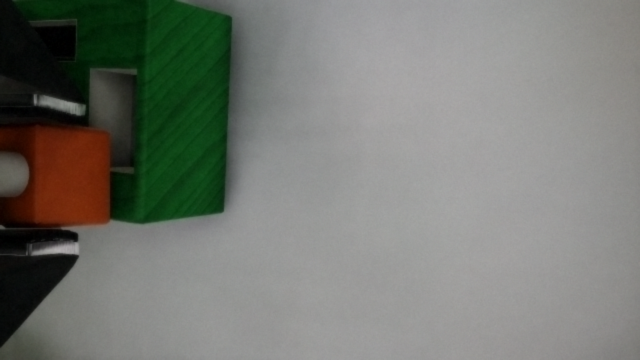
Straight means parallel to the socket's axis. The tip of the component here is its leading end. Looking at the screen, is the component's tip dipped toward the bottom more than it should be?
Yes
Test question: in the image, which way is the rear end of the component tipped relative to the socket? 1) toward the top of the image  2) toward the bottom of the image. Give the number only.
1
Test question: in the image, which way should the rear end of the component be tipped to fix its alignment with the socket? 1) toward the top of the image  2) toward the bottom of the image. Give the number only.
2
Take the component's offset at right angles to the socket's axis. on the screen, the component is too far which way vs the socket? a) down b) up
a
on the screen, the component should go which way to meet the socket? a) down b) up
b
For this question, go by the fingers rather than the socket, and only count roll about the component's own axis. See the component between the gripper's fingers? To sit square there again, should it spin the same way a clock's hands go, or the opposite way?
It should spin the same way as a clock's hands, by 3.5°.
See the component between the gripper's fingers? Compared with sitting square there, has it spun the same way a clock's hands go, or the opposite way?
It has spun the opposite way to a clock's hands, by 3.5°.
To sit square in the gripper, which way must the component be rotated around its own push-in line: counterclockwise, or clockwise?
It must be rotated clockwise, by 3.5 degrees.
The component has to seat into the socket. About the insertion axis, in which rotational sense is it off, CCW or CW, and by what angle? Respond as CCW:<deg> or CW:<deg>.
CCW:6.5
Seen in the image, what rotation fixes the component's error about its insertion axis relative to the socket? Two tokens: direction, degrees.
clockwise 6.5
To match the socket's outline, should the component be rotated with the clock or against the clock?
with
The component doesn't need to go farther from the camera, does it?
No, it doesn't.
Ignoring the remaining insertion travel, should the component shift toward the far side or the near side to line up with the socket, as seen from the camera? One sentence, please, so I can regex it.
It should shift toward the near side.
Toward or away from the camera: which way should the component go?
Toward the camera
